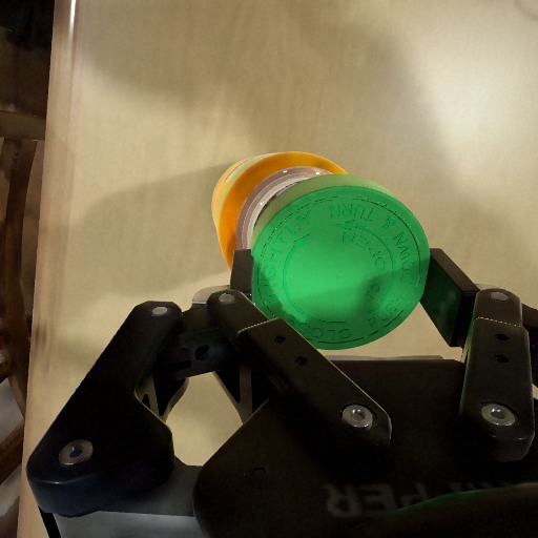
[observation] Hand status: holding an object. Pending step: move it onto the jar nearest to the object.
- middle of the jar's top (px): (313,243)
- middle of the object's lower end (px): (331,256)
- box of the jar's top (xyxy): [251, 179, 373, 301]
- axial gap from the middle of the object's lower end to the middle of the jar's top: 30.1 mm

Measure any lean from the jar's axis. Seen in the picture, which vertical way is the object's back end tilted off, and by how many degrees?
Down, 10°

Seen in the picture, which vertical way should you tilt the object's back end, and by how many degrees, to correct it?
Up, 10°
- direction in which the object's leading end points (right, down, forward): [-0.02, -0.42, 0.91]
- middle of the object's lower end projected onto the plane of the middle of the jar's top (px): (313,243)
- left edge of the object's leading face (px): (248,255)
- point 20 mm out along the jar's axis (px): (325,251)

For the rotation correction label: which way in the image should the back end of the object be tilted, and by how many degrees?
Right, 7°

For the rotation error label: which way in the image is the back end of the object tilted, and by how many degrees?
Left, 7°
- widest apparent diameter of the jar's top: 127 px
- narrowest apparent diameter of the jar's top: 119 px
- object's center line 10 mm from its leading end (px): (335,266)
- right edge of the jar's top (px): (373,241)
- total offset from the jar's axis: 0.1 mm
